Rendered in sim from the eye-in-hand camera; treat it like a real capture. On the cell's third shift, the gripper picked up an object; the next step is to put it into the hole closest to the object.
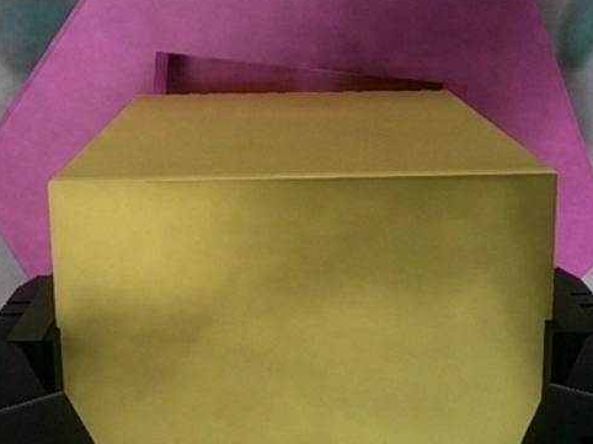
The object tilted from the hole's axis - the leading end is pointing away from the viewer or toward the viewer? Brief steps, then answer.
Leading end at (296, 246)
50 mm back along its center line: (300, 352)
If it were straight, that would be at (299, 401)
The difference has a component of 45.1 px toward the viewer
At about 4.82 px/mm, that's 45.1 / 4.82 = 9.4 mm
Its tail end leans asin(9.4 / 50) = 11° that way, so its leading end points away from the viewer
Answer: away
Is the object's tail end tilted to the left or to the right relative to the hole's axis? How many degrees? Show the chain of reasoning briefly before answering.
Leading end at (296, 246)
50 mm back along its center line: (300, 352)
If it were straight, that would be at (299, 401)
The difference has a component of 2.4 px to the right
At about 5.92 px/mm, that's 2.4 / 5.92 = 0.4 mm
Its tail end leans asin(0.4 / 50) = 0° that way
Answer: 0°
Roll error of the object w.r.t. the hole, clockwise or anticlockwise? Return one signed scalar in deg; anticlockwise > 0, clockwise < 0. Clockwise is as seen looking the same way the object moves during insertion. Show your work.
Across its leading end, its midline runs from (144, 249) to (448, 243)
Matched to the hole, that would run from (144, 230) to (447, 262)
So it's rolled about 7° anticlockwise
Answer: 7
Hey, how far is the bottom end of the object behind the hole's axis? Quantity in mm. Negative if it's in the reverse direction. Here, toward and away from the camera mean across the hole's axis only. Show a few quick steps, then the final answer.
Leading end at (296, 246), hole at (295, 211)
Gap along the axis ≈ 9.4 mm
Pushed straight in, it lands at (296, 225)
Its miss has a component of 14.6 px away from the viewer
Scale that way ≈ 3.7 px/mm
Offset = 14.6 / 3.7 = 3.9 mm
Answer: 3.9
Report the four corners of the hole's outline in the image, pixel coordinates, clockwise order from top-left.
(155, 51), (470, 85), (416, 349), (139, 323)
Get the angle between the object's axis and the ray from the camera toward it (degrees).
20
